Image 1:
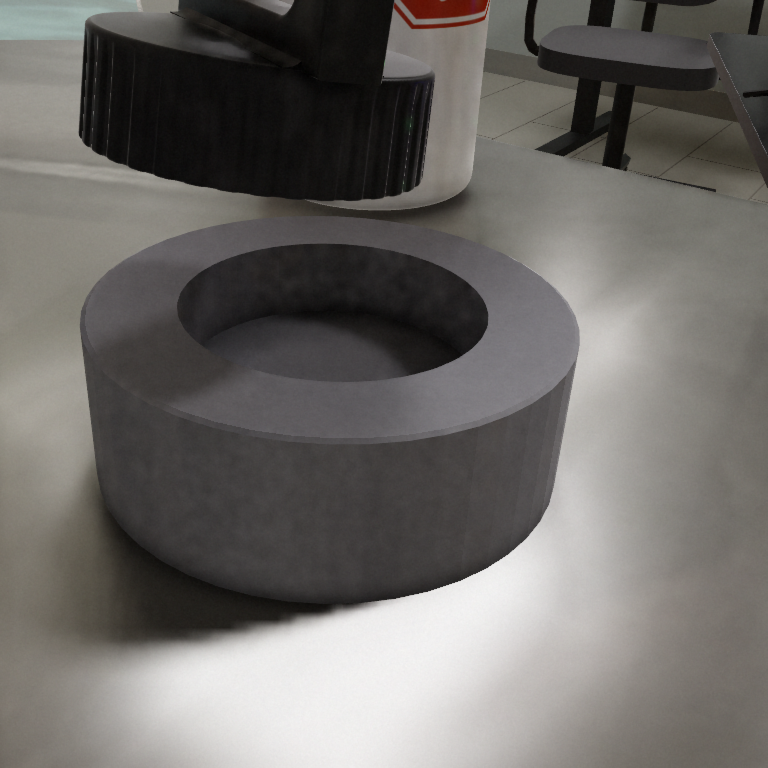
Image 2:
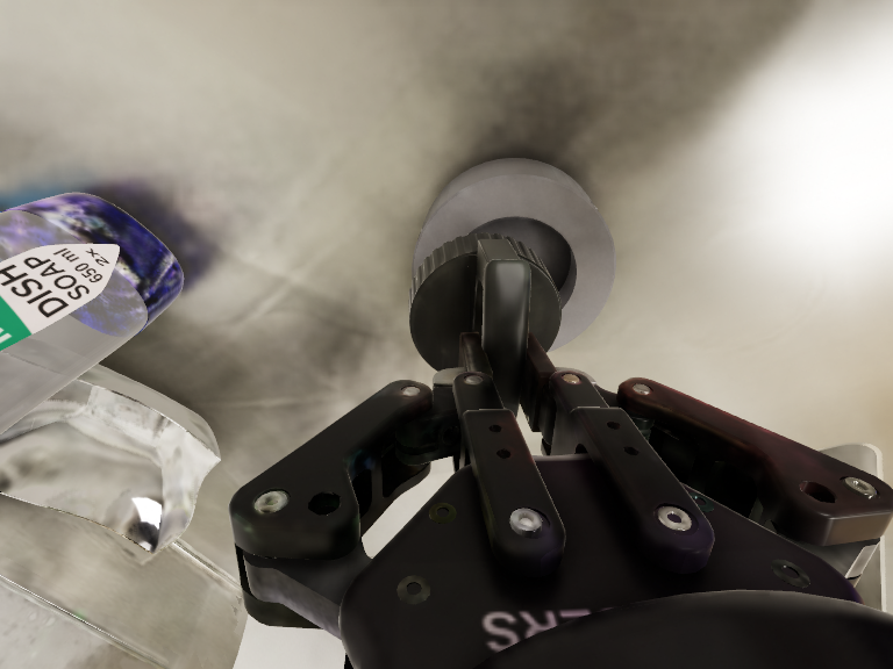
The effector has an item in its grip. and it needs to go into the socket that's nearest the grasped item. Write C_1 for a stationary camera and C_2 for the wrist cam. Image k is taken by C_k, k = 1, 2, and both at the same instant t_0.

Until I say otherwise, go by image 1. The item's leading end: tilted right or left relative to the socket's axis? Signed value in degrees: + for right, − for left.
-6
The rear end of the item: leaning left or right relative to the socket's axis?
Right
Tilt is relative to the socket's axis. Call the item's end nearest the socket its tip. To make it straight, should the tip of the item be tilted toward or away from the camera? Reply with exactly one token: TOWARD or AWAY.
AWAY
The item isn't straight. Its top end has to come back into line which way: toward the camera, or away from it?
toward
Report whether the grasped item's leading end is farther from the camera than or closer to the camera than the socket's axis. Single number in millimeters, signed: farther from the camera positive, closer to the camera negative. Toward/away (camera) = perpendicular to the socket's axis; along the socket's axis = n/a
-3.3
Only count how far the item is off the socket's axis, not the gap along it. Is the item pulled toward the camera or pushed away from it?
pulled
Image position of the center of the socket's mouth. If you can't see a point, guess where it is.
(334, 303)
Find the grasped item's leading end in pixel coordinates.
(255, 154)
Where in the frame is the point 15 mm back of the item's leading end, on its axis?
(262, 79)
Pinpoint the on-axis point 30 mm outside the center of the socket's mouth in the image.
(338, 176)
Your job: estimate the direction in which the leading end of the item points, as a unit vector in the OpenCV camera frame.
[-0.15, 0.90, 0.42]
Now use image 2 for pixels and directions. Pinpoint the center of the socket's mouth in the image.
(511, 278)
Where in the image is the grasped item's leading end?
(480, 301)
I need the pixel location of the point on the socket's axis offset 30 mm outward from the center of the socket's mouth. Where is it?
(514, 305)
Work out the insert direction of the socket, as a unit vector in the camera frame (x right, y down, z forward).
[0.07, -0.55, 0.83]
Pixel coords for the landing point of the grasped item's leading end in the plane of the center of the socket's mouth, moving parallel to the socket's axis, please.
(480, 270)
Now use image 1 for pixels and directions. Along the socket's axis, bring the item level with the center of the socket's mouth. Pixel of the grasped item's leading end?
(256, 308)
